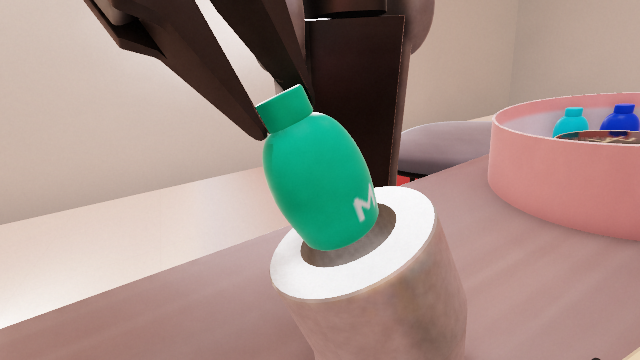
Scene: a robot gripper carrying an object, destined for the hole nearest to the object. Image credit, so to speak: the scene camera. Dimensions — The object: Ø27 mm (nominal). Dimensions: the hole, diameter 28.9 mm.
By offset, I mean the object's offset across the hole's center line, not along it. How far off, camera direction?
3.4 mm too far from the camera.
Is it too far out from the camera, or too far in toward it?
Too far out from the camera, 3.4 mm.
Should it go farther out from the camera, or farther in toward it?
Farther in toward the camera, 3.4 mm.
